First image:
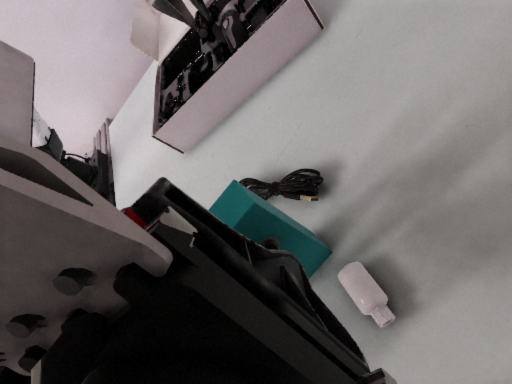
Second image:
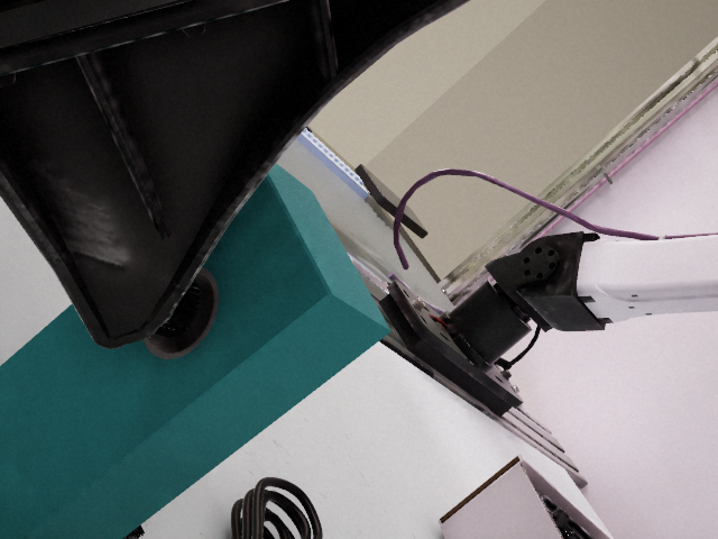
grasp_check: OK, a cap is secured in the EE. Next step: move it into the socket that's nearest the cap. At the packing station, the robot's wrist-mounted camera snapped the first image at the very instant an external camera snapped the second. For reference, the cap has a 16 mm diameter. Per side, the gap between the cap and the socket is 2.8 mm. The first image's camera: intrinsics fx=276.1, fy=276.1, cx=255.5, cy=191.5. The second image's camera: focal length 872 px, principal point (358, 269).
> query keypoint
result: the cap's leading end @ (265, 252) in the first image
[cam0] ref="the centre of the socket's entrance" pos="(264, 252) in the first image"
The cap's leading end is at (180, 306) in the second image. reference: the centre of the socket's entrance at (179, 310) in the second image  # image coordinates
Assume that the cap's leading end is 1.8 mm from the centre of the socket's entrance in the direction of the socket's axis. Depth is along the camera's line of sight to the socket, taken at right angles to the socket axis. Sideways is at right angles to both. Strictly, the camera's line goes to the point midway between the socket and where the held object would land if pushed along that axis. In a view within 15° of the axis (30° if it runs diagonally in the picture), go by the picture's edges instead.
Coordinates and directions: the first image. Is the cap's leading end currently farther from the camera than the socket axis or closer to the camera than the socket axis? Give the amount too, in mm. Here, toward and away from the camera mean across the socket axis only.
closer, 1.9 mm
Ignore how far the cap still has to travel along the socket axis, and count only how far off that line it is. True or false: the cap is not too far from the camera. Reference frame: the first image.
True
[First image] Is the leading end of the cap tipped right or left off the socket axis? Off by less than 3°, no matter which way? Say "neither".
neither
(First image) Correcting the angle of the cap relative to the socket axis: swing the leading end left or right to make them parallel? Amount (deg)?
right, 2°
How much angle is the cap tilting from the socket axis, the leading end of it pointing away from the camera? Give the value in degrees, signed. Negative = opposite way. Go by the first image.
-11
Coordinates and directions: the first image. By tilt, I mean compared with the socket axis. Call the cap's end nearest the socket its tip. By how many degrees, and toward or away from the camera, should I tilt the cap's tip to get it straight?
11 degrees, away from the camera.
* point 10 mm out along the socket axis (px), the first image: (272, 262)
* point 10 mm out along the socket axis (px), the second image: (150, 297)
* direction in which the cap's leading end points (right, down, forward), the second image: [0.66, 0.25, 0.71]
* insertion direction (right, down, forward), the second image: [0.51, 0.35, 0.79]
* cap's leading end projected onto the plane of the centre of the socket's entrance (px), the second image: (185, 308)
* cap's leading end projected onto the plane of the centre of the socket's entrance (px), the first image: (263, 250)
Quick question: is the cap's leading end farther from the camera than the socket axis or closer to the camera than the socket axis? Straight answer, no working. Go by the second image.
closer
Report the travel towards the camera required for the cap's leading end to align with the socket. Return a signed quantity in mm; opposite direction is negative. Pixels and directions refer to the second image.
-1.6
